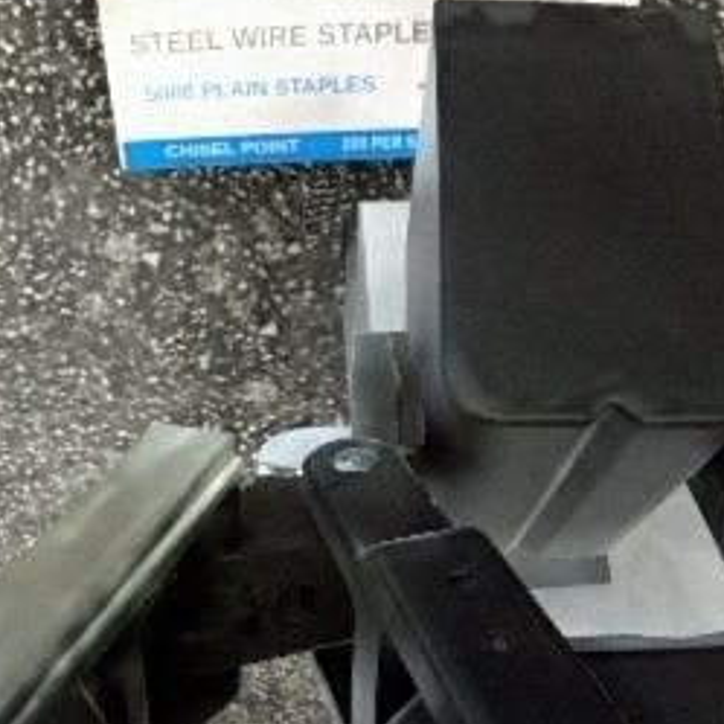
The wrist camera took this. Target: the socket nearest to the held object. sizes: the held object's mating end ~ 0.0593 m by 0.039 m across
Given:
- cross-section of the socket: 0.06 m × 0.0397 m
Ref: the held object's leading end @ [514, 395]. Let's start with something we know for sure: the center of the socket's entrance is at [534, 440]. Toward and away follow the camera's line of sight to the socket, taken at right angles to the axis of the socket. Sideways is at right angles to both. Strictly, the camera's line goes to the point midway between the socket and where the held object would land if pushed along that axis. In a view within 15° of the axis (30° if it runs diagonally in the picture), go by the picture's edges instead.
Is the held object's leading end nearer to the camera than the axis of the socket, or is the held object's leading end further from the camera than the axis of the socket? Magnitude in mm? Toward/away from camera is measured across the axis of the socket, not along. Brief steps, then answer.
Leading end at [514, 395], socket at [534, 440]
Gap along the axis ≈ 19.5 mm
Pushed straight in, it lands at [499, 443]
Its miss has a component of 14.3 px nearer to the camera
Scale that way ≈ 4.66 px/mm
Offset = 14.3 / 4.66 = 3.1 mm
So: 3.1 mm nearer

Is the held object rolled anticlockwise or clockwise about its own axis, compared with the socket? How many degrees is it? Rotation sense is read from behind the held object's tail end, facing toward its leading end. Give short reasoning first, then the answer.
Across its leading end, its midline runs from [405, 392] to [620, 397]
Matched to the socket, that would run from [405, 399] to [620, 390]
So it's rolled about 4° clockwise
So: 4 deg clockwise

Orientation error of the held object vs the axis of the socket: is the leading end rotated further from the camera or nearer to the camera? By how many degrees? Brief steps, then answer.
If it were straight, the held object would be seen about 29° from end-on
It's seen about 22° from end-on
Its tail end leans 29 - 22 = 7° nearer to the camera, so its leading end points further from the camera
So: 7 deg further

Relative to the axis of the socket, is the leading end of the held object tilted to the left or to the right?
left
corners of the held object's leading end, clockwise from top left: [404, 243], [609, 249], [629, 560], [403, 558]
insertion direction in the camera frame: [0.04, 0.52, 0.85]
